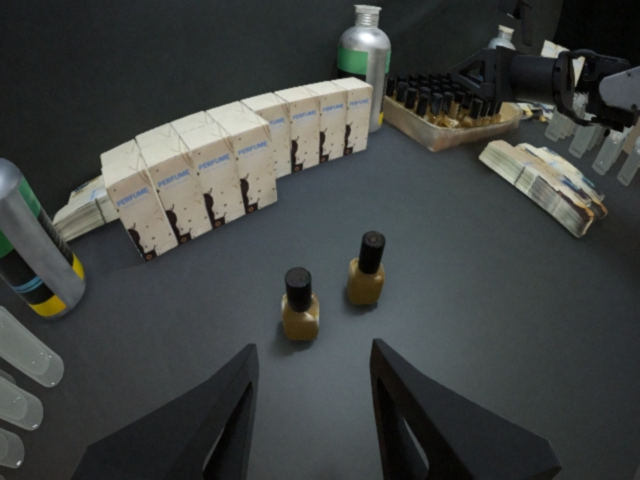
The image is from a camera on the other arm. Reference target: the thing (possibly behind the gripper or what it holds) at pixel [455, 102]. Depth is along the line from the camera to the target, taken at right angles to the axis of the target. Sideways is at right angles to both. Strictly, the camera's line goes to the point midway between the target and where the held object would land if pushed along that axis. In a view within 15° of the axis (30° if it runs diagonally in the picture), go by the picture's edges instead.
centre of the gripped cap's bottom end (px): (459, 84)
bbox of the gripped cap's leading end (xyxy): [454, 82, 465, 85]
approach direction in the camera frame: [-0.02, 0.67, 0.74]
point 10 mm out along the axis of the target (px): (457, 96)
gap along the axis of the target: 29.4 mm
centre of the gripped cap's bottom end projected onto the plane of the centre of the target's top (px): (455, 102)
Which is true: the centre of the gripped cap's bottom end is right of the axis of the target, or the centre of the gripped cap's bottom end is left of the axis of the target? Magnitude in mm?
left, 0.1 mm
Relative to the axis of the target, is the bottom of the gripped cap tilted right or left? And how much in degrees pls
right, 2°
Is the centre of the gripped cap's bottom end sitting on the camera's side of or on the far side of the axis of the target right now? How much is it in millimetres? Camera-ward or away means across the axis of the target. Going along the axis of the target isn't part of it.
Can't tell exactly from this view: probably between 13.0 mm to the camera's side and 7.0 mm to the far side. A closer look or another angle would help.
